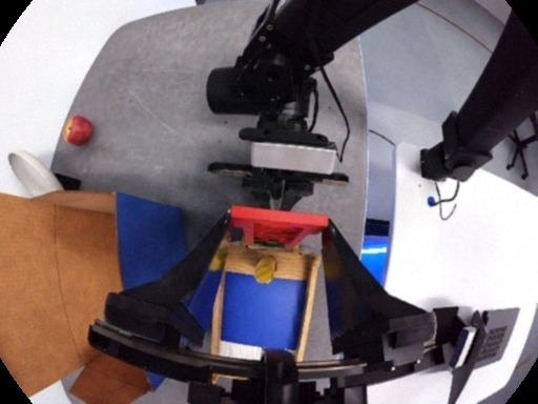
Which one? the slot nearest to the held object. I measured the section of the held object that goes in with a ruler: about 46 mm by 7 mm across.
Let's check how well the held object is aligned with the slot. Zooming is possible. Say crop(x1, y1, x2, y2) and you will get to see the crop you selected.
crop(200, 180, 330, 310)
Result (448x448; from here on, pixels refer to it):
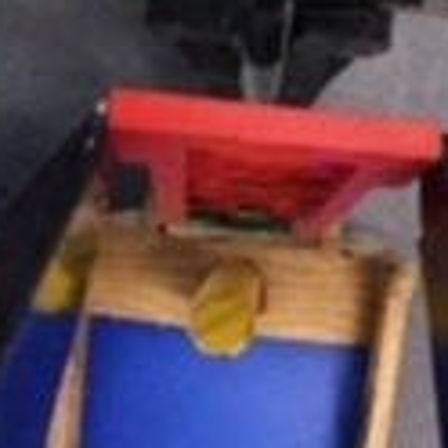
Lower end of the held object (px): [238, 223]
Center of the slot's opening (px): [240, 227]
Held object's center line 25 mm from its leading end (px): [244, 208]
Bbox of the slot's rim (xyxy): [160, 203, 320, 250]
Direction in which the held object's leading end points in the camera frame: [-0.07, 0.36, 0.93]
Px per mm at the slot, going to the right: 3.2
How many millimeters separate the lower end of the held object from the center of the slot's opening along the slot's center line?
Unclear from nearly end-on: probably 2 to 26 mm. A side view would help.
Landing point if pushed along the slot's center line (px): [239, 221]
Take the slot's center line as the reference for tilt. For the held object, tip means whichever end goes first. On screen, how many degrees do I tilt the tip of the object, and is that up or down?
13.3°, up
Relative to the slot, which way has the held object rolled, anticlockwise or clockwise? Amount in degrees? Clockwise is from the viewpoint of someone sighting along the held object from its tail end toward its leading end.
1.0° anticlockwise
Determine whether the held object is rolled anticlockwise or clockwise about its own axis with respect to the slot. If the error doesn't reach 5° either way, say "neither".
neither
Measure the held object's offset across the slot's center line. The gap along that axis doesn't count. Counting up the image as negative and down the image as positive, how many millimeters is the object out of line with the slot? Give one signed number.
-1.8 mm
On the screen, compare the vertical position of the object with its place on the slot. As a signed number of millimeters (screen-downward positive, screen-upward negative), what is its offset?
-1.8 mm
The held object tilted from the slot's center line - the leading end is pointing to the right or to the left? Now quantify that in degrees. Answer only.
6.6° left
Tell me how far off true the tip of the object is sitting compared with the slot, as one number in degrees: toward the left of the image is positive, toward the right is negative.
6.6°
